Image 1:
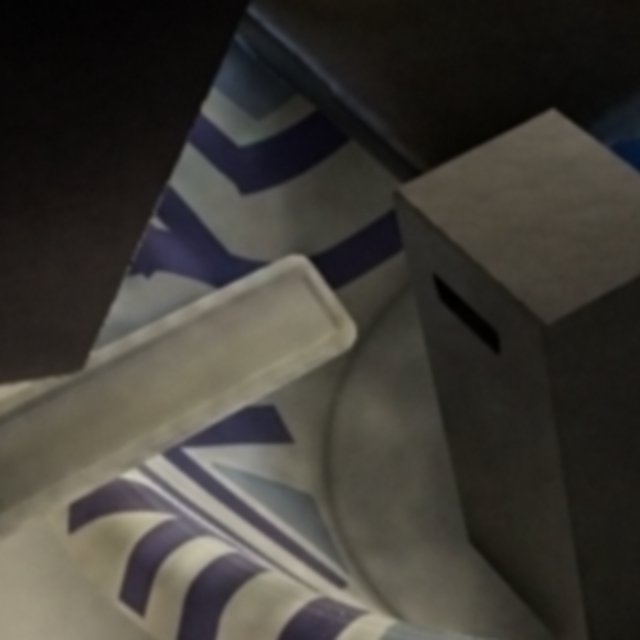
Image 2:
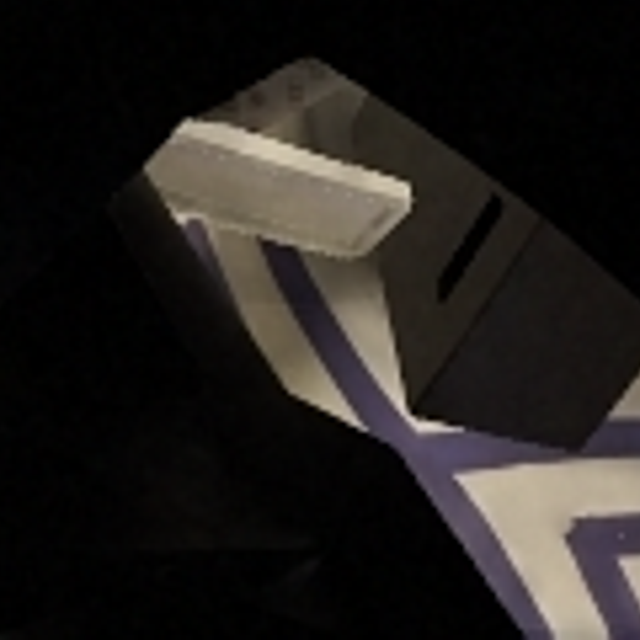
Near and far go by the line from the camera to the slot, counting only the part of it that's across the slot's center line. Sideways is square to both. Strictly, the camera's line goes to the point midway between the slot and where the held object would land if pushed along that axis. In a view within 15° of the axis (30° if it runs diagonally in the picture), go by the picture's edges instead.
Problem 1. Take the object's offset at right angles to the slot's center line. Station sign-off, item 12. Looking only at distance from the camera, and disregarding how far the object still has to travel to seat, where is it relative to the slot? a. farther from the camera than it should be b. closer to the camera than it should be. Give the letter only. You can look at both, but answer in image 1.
b

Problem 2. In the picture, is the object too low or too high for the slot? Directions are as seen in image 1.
It's too high in the picture.

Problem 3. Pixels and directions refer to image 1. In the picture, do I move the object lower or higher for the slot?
Move it lower in the picture.
